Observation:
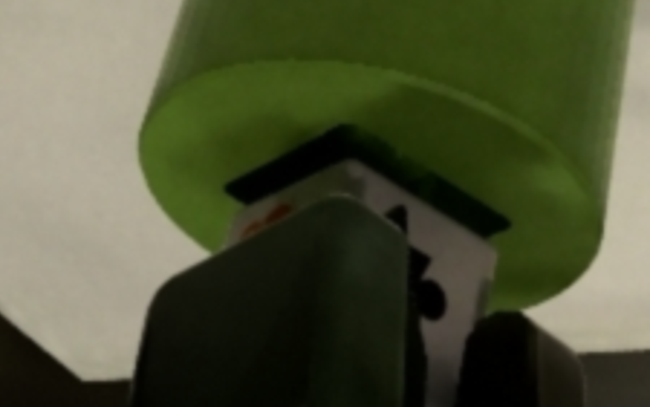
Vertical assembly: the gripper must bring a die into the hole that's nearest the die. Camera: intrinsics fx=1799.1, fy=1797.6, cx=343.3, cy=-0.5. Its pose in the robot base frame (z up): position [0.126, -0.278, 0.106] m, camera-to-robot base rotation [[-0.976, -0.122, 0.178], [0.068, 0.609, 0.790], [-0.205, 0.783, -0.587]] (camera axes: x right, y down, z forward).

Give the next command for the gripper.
It's lined up and straight, so push it straight in.

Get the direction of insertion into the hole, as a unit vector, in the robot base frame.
[0.00, 0.00, -1.00]

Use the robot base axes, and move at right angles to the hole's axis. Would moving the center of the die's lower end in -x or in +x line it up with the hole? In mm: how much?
0.4 mm +x

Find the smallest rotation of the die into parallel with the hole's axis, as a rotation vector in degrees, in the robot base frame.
[1, -1, 0]

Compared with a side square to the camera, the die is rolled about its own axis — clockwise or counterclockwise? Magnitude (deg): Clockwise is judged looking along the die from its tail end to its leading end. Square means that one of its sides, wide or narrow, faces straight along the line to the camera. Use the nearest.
32.6° clockwise

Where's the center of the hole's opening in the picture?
(364, 206)

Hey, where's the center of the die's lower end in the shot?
(365, 226)

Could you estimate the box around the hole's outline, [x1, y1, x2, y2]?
[216, 119, 518, 282]

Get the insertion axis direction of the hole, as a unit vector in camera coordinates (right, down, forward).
[0.21, -0.78, 0.59]

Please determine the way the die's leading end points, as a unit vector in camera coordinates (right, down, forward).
[0.21, -0.79, 0.58]

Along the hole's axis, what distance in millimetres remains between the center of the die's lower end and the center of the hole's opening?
1.8 mm

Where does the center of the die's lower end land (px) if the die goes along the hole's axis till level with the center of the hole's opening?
(369, 207)

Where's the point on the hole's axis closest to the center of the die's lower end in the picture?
(360, 225)

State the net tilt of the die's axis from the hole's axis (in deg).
0.8

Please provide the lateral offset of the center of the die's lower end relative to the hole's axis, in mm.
0.4
